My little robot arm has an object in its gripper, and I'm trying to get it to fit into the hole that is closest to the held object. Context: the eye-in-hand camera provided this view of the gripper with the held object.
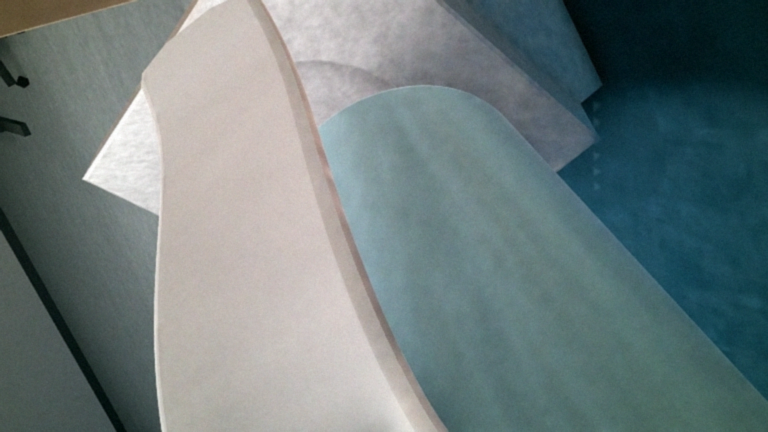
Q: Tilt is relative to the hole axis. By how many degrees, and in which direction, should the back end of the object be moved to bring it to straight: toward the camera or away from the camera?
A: 2°, away from the camera

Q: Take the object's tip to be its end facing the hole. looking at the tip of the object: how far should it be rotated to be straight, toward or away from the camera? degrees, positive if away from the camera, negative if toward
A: -2°

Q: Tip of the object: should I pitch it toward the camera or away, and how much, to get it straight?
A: Toward, 2°

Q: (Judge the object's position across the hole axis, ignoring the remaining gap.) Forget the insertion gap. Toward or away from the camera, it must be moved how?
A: Away from the camera

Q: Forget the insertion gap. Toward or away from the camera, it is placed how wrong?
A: Too much toward the camera

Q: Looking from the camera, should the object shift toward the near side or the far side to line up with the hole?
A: Far side

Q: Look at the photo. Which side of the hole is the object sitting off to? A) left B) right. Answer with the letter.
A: B

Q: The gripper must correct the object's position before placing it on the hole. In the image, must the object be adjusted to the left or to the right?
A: To the left

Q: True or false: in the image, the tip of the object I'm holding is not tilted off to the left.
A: False

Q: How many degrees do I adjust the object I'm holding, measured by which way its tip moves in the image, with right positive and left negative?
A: 10°
